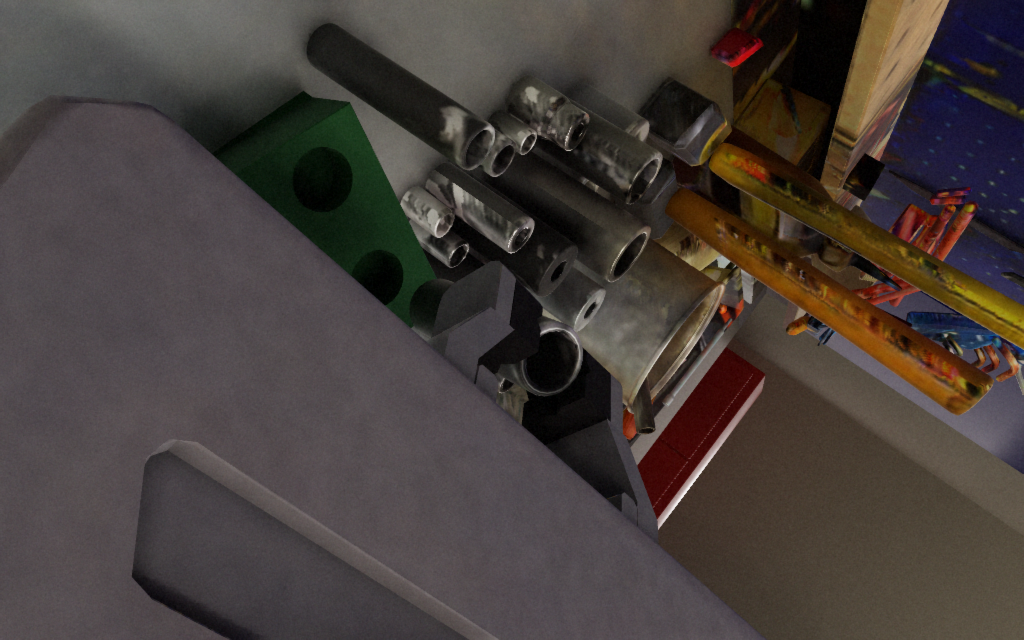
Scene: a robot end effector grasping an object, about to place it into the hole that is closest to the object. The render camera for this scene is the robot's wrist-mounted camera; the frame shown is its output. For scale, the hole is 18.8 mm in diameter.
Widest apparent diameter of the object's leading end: 59 px
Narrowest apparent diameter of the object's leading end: 53 px
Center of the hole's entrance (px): (377, 279)
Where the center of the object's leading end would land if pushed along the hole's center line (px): (376, 280)

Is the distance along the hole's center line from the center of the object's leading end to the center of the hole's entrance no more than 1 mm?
No
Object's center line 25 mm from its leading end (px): (475, 325)
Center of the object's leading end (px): (435, 307)

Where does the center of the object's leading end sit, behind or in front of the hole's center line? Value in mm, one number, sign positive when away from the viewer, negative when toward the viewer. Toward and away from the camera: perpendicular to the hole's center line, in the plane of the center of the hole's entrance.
-0.1

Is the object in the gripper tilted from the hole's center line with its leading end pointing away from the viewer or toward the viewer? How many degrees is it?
10.9 degrees away

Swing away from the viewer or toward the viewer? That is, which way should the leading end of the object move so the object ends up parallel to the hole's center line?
Toward
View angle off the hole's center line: 32.8 degrees
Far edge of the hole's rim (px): (400, 289)
